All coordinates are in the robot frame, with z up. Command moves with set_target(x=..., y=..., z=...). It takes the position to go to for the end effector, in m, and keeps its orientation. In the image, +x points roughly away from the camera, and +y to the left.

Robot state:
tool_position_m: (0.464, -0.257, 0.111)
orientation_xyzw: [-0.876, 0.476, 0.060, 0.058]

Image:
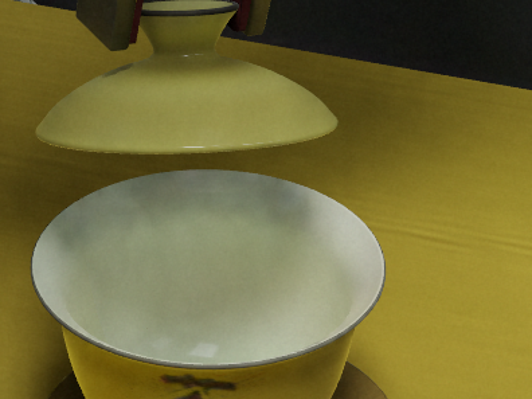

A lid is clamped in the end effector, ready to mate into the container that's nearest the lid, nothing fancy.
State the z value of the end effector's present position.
0.111

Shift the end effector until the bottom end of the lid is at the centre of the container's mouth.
set_target(x=0.461, y=-0.263, z=0.073)

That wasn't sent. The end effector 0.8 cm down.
set_target(x=0.464, y=-0.257, z=0.103)
